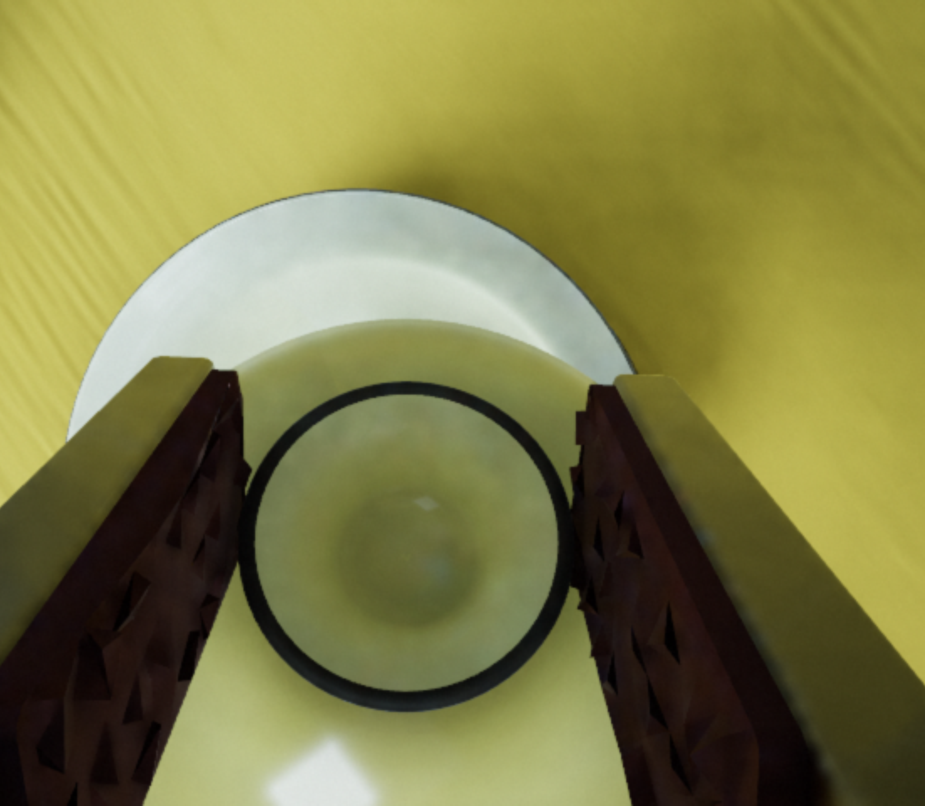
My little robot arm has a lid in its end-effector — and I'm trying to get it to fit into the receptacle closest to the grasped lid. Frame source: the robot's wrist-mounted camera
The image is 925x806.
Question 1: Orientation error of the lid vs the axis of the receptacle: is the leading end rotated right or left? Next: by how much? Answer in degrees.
left, 8°
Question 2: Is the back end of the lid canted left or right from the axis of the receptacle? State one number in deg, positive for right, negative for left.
8
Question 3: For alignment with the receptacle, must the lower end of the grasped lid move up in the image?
yes
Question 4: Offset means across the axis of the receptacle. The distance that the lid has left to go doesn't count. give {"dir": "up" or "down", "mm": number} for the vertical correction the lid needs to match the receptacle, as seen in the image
{"dir": "up", "mm": 9.8}
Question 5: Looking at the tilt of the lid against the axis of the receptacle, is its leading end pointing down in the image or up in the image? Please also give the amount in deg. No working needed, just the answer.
down, 24°
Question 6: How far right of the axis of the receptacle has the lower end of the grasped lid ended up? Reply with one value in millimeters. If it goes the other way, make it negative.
12.5
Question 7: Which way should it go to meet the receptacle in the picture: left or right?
Left
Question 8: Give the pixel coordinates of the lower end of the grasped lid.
(405,602)
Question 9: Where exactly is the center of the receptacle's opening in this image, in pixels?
(346,495)
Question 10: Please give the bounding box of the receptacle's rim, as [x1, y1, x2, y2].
[73, 200, 645, 787]
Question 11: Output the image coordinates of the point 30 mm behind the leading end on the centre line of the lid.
(407,534)
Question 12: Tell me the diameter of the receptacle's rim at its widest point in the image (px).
589 px
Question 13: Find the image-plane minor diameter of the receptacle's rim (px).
571 px
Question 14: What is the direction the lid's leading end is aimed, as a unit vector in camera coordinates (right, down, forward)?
[-0.02, 0.41, 0.91]
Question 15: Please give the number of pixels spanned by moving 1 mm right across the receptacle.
6.7
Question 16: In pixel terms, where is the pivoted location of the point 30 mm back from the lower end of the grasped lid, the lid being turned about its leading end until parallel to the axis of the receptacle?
(347,692)
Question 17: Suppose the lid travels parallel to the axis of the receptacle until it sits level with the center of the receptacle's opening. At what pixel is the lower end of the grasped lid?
(430,564)
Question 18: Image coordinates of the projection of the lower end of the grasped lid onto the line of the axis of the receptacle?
(301,516)
